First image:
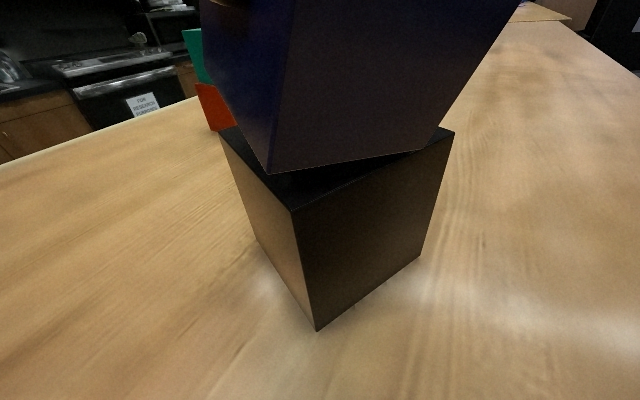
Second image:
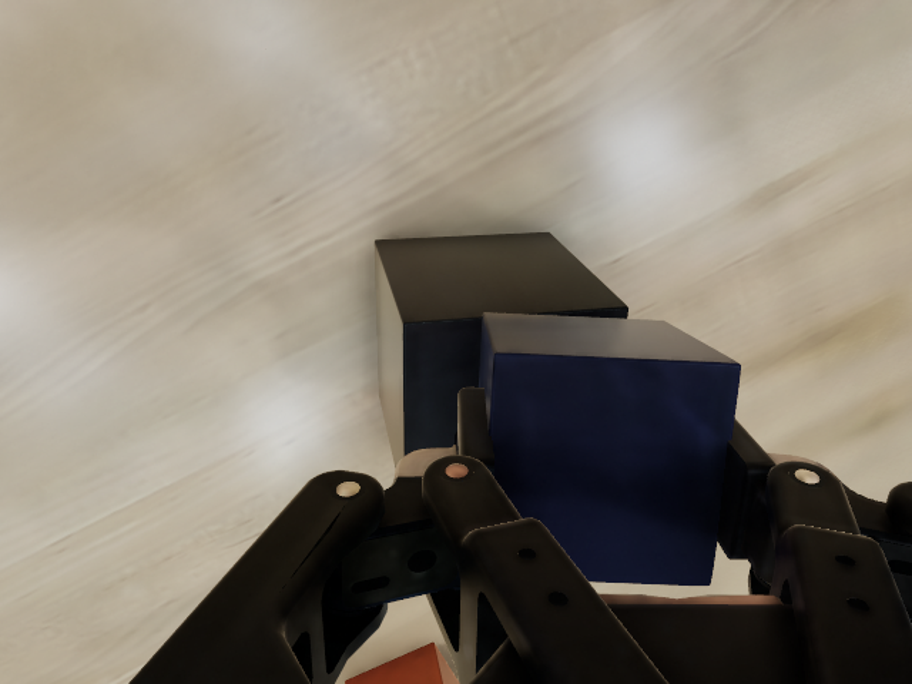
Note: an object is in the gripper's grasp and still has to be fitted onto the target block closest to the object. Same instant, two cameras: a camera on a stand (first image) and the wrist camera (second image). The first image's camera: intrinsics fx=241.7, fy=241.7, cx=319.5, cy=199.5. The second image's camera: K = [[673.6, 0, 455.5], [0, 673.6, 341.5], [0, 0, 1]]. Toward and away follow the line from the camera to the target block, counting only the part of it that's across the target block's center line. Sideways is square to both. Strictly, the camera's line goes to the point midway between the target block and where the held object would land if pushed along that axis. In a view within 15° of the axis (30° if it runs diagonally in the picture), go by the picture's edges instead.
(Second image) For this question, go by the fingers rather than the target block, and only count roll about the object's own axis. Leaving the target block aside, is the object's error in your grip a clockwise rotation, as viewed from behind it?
Yes
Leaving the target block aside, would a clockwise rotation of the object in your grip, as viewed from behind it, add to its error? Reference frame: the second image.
Yes
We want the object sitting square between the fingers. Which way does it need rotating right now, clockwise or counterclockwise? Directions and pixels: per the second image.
It needs rotating counterclockwise, by 2°.
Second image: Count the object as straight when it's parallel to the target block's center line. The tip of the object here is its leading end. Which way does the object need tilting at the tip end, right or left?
Left
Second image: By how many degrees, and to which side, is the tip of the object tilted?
3° to the right
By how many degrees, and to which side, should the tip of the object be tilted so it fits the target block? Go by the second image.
3° to the left
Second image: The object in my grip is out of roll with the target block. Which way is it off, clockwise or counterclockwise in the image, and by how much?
Clockwise, by 3°.
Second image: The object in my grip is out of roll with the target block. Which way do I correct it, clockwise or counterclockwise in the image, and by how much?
Counterclockwise, by 3°.
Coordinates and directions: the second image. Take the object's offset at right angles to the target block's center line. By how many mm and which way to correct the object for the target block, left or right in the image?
14.9 mm left
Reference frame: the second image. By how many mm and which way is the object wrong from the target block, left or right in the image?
14.9 mm right
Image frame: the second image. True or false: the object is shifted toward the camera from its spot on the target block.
True
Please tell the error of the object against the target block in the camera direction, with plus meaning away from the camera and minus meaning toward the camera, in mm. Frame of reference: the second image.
-4.3 mm
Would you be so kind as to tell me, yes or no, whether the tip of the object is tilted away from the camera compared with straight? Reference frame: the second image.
Yes
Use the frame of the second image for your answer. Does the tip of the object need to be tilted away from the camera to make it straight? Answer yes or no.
no
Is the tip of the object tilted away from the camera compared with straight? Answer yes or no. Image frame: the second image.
yes
